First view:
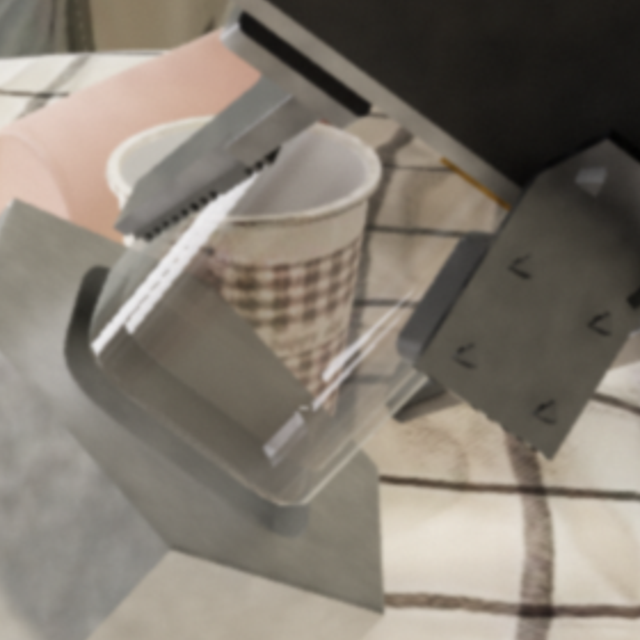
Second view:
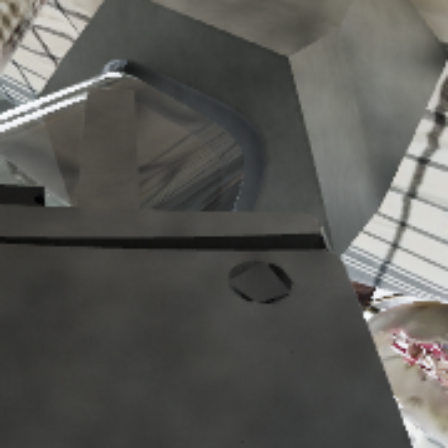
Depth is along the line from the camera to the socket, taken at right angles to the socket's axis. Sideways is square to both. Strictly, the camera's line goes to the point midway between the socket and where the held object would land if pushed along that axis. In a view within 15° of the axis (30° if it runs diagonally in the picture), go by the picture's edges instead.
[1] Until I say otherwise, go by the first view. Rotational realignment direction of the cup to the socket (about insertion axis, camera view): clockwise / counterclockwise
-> counterclockwise
